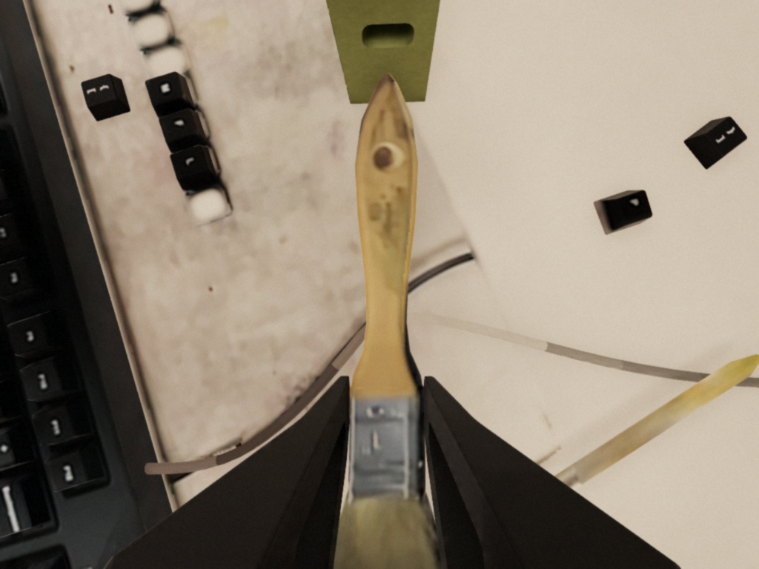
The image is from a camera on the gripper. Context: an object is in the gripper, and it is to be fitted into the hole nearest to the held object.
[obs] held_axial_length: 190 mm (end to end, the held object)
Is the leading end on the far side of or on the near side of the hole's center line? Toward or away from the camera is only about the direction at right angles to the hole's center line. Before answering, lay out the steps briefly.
Leading end at [387, 76], hole at [387, 36]
Gap along the axis ≈ 11.0 mm
Pushed straight in, it lands at [387, 48]
Its miss has a component of 11.7 px to the far side
Scale that way ≈ 2.09 px/mm
Offset = 11.7 / 2.09 = 5.6 mm
Answer: far side
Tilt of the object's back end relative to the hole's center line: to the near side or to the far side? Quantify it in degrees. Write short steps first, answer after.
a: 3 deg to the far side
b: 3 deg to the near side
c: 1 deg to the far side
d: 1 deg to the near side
If it were straight, the object would be seen about 56° from end-on
It's seen about 53° from end-on
Its back end leans 56 - 53 = 3° to the near side, so its leading end points to the far side
Answer: b
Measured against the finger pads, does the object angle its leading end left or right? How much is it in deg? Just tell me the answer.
0 deg
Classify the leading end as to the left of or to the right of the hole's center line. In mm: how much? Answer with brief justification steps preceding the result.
Leading end at [387, 76], hole at [387, 36]
Gap along the axis ≈ 11.0 mm
Pushed straight in, it lands at [387, 48]
Its miss has a component of 0.9 px left
Scale that way ≈ 2.74 px/mm
Offset = 0.9 / 2.74 = 0.3 mm
Answer: left, 0.3 mm
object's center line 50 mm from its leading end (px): [387, 207]
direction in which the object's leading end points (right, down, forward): [0.00, -1.00, 0.09]
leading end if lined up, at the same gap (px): [387, 66]
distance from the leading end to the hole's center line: 5.6 mm
